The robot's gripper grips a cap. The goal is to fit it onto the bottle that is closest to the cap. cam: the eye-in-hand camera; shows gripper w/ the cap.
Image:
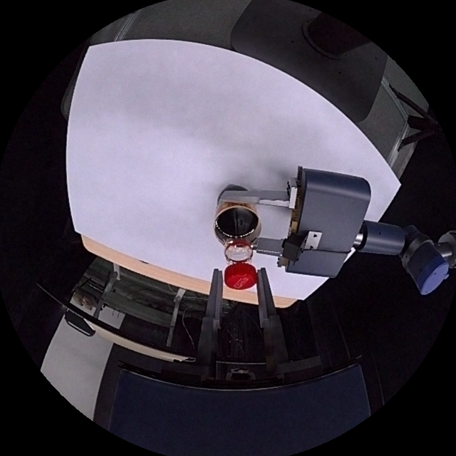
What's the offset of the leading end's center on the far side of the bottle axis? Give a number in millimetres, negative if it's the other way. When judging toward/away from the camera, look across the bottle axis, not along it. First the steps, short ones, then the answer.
Leading end at (240, 271), bottle at (239, 262)
Gap along the axis ≈ 14.0 mm
Pushed straight on, it lands at (239, 260)
Its miss has a component of 1.3 px towards the camera
Scale that way ≈ 0.68 px/mm
Offset = 1.3 / 0.68 = 1.9 mm
Answer: -1.9
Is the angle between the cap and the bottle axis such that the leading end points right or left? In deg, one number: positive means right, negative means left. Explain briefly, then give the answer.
Leading end at (240, 271)
10 mm back along its center line: (240, 280)
If it were straight, that would be at (240, 280)
The difference has a component of 0.3 px left
At about 1.12 px/mm, that's 0.3 / 1.12 = 0.3 mm
Its back end leans asin(0.3 / 10) = 2° that way, so its leading end points right
Answer: 2
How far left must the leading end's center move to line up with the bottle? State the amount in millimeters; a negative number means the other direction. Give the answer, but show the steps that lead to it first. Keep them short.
Leading end at (240, 271), bottle at (239, 262)
Gap along the axis ≈ 14.0 mm
Pushed straight on, it lands at (239, 260)
Its miss has a component of 0.3 px right
Scale that way ≈ 1.0 px/mm
Offset = 0.3 / 1.0 = 0.3 mm
Answer: 0.3
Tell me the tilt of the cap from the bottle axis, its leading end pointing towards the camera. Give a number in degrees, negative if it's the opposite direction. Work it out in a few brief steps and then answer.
Leading end at (240, 271)
10 mm back along its center line: (240, 280)
If it were straight, that would be at (240, 280)
The difference has a component of 0.7 px away from the camera
At about 0.66 px/mm, that's 0.7 / 0.66 = 1.1 mm
Its back end leans asin(1.1 / 10) = 6° that way, so its leading end points towards the camera
Answer: 6
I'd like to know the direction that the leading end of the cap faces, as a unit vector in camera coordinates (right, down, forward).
[0.02, -0.65, 0.76]
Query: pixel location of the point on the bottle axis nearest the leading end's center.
(240, 273)
